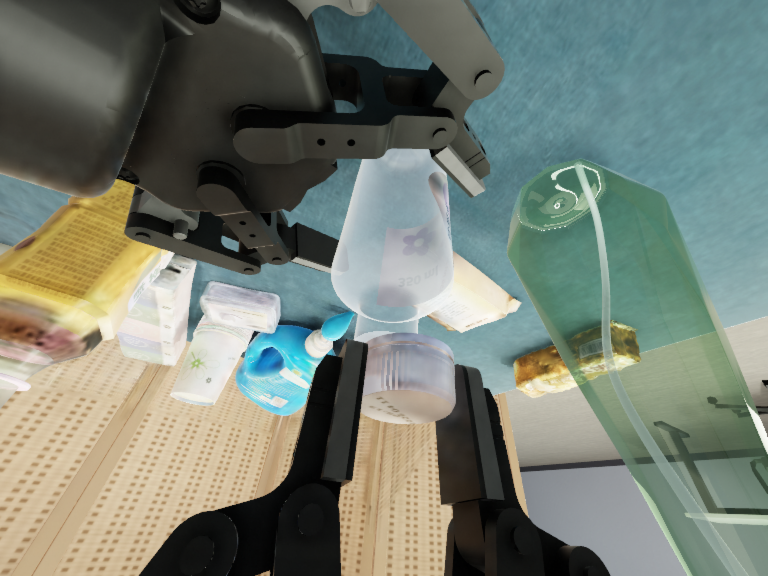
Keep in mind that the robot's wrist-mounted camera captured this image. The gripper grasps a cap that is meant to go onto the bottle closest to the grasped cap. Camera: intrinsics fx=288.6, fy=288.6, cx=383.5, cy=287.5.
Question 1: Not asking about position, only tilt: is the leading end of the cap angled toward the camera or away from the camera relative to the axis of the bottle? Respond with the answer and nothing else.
Away

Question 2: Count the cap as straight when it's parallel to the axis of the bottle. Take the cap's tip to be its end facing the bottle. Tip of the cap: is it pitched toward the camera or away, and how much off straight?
Away, 3°

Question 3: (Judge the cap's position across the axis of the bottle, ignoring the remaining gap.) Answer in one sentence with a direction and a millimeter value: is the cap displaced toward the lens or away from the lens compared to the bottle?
It is displaced 8.5 mm toward the lens.

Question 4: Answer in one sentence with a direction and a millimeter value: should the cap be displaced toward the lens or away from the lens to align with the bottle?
It should be displaced 8.5 mm away from the lens.

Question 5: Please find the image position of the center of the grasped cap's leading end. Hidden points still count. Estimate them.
(405, 358)

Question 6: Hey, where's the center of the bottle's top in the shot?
(385, 347)

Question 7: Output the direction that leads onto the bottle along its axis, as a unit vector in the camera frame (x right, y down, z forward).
[0.07, -0.78, 0.62]

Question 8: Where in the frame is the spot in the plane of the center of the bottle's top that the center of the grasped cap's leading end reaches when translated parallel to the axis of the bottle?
(405, 337)

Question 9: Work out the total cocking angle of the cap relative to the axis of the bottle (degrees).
3°
